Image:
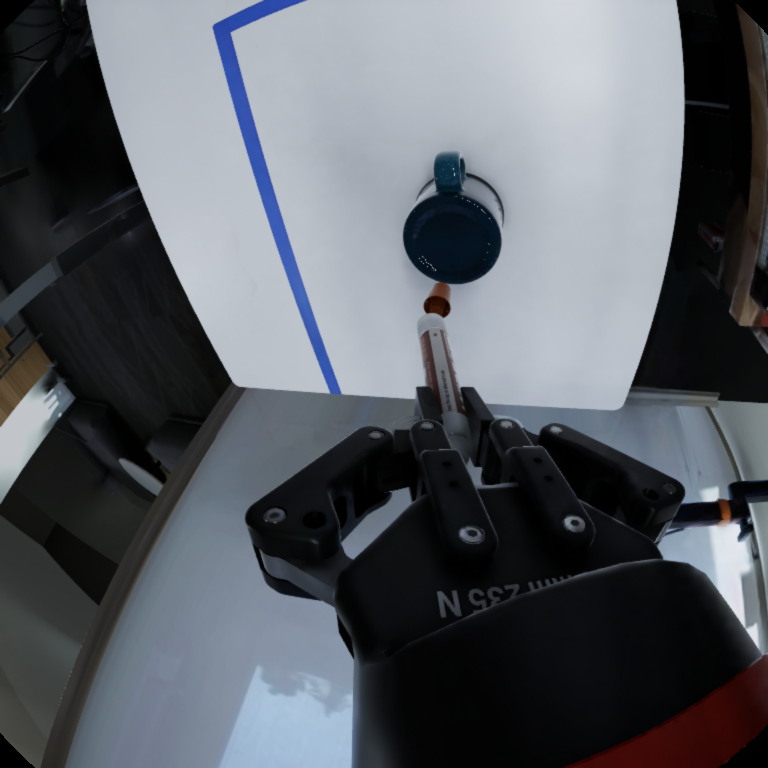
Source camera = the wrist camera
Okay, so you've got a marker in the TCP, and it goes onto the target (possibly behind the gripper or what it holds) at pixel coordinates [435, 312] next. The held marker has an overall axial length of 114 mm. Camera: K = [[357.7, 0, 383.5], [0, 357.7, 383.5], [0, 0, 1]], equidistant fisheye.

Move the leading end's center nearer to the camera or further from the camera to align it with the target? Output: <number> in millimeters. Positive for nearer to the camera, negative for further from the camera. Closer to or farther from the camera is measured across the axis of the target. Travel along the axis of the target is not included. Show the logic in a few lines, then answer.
Leading end at (431, 325), target at (435, 312)
Gap along the axis ≈ 20.0 mm
Pushed straight on, it lands at (435, 308)
Its miss has a component of 3.8 px nearer to the camera
Scale that way ≈ 1.25 px/mm
Offset = 3.8 / 1.25 = 3.0 mm
Answer: -3.0
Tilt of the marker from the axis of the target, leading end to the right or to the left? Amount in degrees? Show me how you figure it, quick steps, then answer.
Leading end at (431, 325)
50 mm back along its center line: (441, 379)
If it were straight, that would be at (415, 380)
The difference has a component of 24.6 px to the right
At about 1.96 px/mm, that's 24.6 / 1.96 = 12.6 mm
Its tail end leans asin(12.6 / 50) = 15° that way, so its leading end points to the left
Answer: Left, 15 degrees
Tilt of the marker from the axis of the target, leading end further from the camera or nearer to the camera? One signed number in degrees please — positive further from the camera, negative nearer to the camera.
6
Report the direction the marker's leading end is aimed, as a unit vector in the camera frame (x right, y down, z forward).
[0.00, -0.67, 0.74]
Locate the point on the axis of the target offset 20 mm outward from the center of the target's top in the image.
(430, 329)
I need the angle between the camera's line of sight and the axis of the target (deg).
34 degrees
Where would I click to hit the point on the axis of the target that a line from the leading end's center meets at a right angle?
(430, 329)
